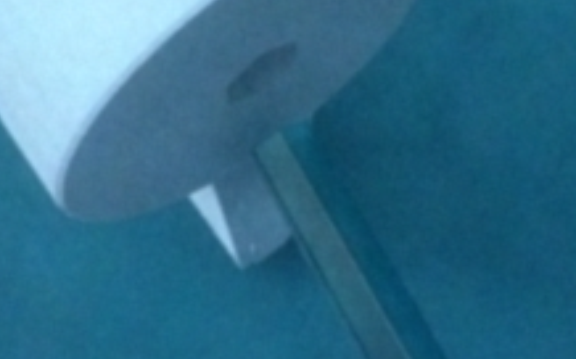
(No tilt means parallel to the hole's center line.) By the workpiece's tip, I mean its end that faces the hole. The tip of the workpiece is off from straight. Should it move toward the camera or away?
toward
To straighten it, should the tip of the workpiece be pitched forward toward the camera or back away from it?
The tip should be pitched forward toward the camera.
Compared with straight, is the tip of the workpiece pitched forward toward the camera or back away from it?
The tip is pitched back away from the camera.
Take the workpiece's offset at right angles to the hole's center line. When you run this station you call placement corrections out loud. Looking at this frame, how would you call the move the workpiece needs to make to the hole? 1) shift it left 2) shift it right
2
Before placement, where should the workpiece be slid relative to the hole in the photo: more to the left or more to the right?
It should be slid more to the right.
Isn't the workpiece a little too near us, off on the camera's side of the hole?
No
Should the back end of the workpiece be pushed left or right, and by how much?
Right, 7°
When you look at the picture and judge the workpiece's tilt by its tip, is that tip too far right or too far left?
The tip is too far right.
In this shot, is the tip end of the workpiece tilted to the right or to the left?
It's tilted to the right.
